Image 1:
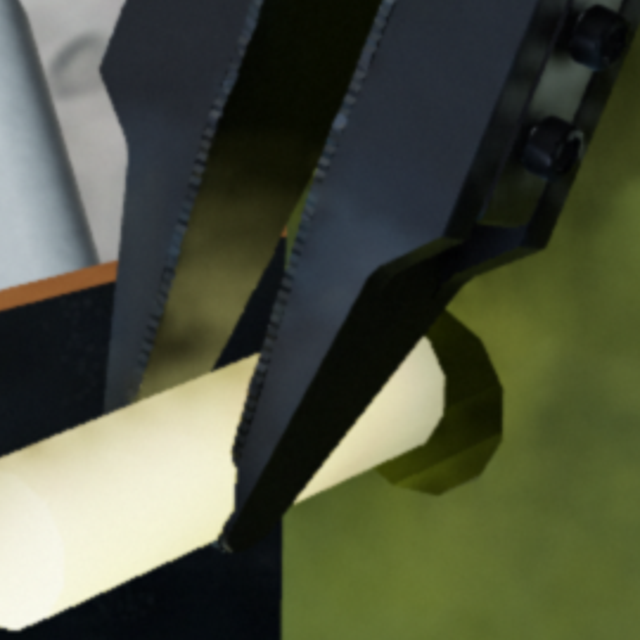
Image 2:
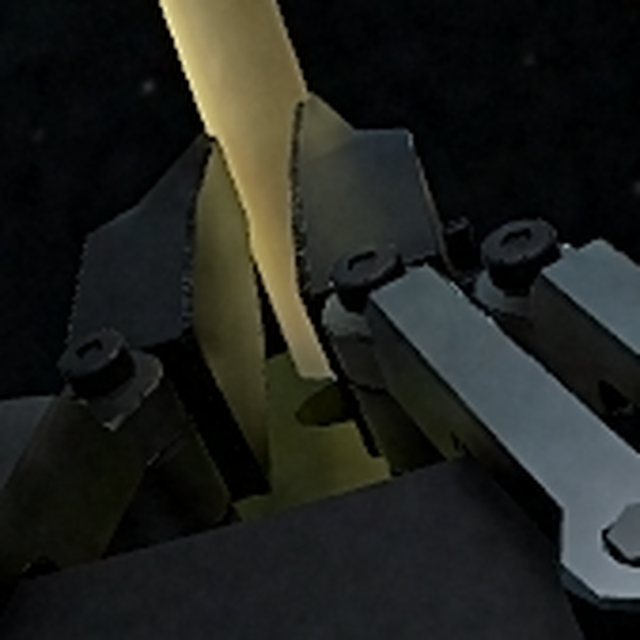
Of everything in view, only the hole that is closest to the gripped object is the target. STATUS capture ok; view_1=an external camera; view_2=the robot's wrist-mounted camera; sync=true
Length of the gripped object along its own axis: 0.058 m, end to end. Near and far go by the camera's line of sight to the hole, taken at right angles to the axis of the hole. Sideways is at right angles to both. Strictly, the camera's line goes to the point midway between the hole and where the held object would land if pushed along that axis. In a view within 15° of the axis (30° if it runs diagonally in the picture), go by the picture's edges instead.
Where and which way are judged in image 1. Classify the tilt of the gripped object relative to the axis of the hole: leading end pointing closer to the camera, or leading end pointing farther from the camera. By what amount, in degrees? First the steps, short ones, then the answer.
If it were straight, the gripped object would be seen about 37° from end-on
It's seen about 36° from end-on
Its back end leans 37 - 36 = 1° closer to the camera, so its leading end points farther from the camera
Answer: 1° farther

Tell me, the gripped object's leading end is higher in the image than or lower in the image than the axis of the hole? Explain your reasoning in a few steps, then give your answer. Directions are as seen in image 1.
Leading end at (382, 382), hole at (417, 396)
Gap along the axis ≈ 6.8 mm
Pushed straight in, it lands at (421, 364)
Its miss has a component of 27.8 px up in the image
Scale that way ≈ 10.57 px/mm
Offset = 27.8 / 10.57 = 2.6 mm
Answer: higher

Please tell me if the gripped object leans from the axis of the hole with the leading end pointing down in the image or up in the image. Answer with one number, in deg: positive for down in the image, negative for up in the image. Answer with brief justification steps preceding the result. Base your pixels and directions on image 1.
Leading end at (382, 382)
50 mm back along its center line: (57, 522)
If it were straight, that would be at (56, 529)
The difference has a component of 6.0 px up in the image
At about 11.97 px/mm, that's 6.0 / 11.97 = 0.5 mm
Its back end leans asin(0.5 / 50) = 1° that way, so its leading end points down in the image
Answer: +1

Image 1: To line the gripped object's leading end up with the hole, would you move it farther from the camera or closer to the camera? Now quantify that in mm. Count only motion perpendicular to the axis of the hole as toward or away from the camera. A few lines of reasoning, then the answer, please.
Image 1: leading end at (382, 382), hole at (417, 396)
Image 2: leading end at (347, 354), hole at (361, 393)
Let g be the gap along the axis, d the offset away from image 1's camera, and s the offset downward in image 1
s ≈ -2.6 mm
In image 1 it looks 2.4 mm out along the axis: 0.59 g + 0.81 d = 2.4
In image 2 it looks 5.4 mm out along the axis: 0.95 g + 0.2 d + 0.25 s = 5.4
Solving: g = 6.8 mm, d = -2.0 mm
Answer: 2.0 mm farther
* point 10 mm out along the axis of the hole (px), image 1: (359, 423)
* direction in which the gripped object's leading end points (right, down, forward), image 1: [0.60, -0.22, 0.77]
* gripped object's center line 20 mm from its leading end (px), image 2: (295, 215)
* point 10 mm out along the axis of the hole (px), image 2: (336, 326)
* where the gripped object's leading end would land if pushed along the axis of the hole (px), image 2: (364, 400)
